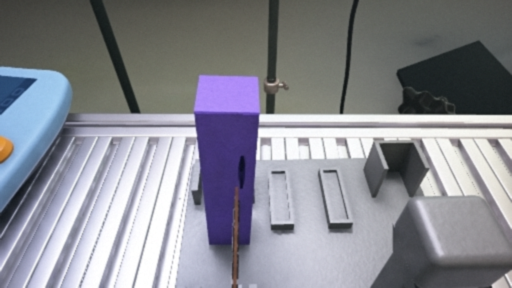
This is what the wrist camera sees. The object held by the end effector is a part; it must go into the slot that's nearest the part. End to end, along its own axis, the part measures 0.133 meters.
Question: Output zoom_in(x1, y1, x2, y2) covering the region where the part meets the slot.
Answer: zoom_in(150, 98, 340, 288)
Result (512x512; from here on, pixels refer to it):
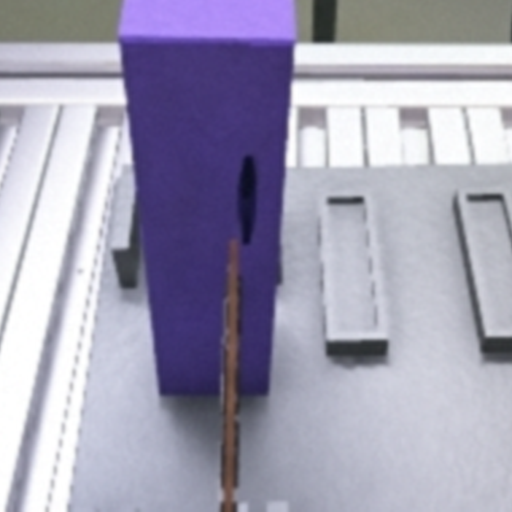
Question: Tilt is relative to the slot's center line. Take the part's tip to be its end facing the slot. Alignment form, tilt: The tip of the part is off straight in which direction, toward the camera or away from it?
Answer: The tip is off straight by 21° toward the camera.
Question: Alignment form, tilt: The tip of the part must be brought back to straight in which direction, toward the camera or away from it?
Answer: The tip must be brought back 21° away from the camera.
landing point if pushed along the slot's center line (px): (235, 194)
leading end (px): (234, 259)
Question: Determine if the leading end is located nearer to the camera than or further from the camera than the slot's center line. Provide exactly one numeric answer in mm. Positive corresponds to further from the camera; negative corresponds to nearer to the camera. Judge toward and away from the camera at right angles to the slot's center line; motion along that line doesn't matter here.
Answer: -2.8
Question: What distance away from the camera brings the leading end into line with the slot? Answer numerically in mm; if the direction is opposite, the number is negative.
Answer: 2.8
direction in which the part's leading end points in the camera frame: [0.00, -0.92, 0.39]
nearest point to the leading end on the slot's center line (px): (246, 267)
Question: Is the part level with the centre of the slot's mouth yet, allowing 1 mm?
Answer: no
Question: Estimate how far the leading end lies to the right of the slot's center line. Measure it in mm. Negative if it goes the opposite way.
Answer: -2.5
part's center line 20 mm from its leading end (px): (232, 359)
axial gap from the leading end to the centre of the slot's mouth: 16.9 mm
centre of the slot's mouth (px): (246, 202)
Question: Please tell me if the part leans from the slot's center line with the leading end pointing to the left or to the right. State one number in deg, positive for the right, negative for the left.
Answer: 0
